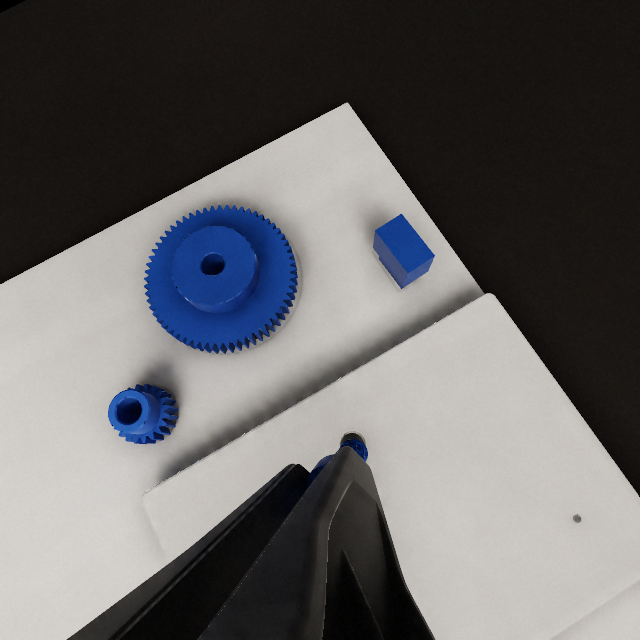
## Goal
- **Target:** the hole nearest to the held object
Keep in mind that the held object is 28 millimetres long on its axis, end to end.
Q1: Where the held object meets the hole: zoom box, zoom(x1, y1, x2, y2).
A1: zoom(310, 400, 410, 500)
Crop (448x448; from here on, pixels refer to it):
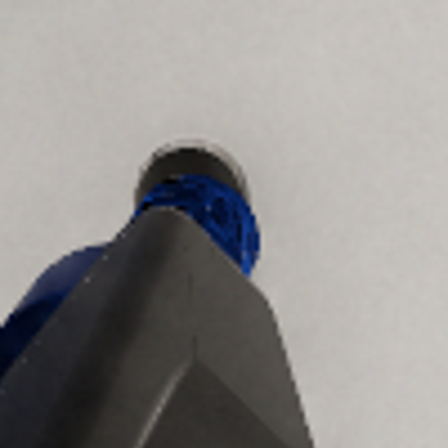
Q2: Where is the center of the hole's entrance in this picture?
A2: (191, 196)
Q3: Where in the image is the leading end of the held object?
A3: (197, 235)
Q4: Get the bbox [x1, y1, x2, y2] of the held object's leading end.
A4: [134, 172, 260, 298]
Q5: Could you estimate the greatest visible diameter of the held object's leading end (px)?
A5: 132
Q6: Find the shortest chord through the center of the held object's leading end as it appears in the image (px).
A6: 120
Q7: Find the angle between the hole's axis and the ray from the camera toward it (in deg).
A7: 2
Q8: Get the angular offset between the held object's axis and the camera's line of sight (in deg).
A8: 22
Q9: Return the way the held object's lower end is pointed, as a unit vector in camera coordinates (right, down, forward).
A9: [0.25, -0.07, 0.96]
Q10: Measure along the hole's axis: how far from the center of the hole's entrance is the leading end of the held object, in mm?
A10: Unclear when looking along the axis: about 19 to 38 mm. A look from the side would help.
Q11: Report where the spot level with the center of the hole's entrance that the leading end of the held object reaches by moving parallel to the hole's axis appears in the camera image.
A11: (190, 240)
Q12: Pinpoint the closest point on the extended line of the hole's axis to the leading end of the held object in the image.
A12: (197, 181)
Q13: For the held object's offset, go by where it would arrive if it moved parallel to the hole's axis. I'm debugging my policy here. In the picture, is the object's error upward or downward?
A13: Downward
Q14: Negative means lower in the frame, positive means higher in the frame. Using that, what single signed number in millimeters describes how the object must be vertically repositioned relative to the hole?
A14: +3.3 mm
